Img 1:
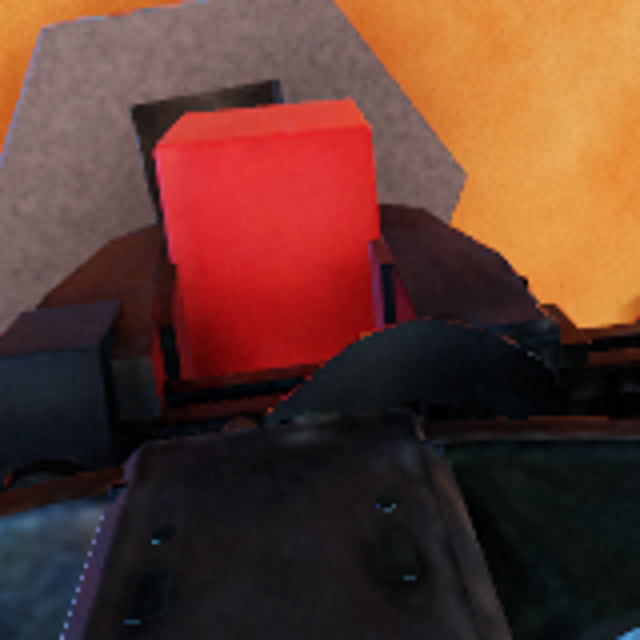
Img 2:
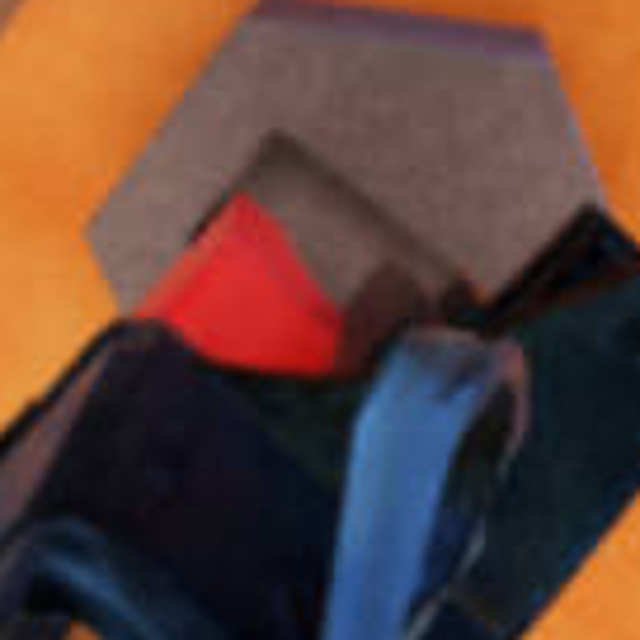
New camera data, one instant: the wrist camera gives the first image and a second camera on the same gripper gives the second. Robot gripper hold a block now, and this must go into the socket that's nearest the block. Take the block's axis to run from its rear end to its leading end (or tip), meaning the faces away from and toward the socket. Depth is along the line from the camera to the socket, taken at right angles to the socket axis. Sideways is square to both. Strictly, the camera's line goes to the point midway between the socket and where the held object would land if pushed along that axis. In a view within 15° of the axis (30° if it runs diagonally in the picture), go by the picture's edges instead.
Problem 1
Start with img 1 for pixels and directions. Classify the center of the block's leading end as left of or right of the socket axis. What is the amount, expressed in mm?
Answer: right, 5 mm
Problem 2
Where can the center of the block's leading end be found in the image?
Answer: (286, 266)
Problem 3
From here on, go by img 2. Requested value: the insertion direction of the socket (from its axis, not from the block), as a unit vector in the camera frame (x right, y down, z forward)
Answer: [0.25, -0.24, 0.94]
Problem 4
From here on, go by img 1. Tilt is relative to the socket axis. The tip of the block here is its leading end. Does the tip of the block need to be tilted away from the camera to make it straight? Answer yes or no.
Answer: no
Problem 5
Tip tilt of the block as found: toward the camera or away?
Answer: As found, the tip is tilted 5° away from the camera.
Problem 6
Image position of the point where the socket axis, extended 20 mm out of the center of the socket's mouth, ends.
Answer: (249, 262)
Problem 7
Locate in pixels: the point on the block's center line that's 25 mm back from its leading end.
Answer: (286, 324)
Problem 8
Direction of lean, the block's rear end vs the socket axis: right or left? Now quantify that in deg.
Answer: left, 10°
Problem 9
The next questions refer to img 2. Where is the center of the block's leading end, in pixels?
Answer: (316, 374)
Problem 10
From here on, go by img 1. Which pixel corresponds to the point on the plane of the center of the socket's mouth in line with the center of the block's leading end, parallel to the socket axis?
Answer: (262, 226)
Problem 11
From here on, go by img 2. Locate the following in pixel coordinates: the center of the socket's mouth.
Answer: (355, 284)
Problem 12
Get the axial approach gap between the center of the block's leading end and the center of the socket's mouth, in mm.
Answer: 26 mm
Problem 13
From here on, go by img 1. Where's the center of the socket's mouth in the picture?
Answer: (234, 231)
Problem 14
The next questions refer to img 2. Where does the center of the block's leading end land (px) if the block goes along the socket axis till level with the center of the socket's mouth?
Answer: (334, 304)
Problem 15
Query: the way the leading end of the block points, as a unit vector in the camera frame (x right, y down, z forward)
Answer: [0.11, -0.12, 0.99]
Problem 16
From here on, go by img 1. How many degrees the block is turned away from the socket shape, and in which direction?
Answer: 4° clockwise
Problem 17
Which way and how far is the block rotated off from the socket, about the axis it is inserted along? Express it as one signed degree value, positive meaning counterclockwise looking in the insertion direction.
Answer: -4°
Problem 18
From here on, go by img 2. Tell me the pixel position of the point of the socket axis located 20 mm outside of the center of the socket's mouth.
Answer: (343, 334)
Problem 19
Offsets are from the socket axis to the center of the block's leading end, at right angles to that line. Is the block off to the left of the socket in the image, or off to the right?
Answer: It's off to the left.
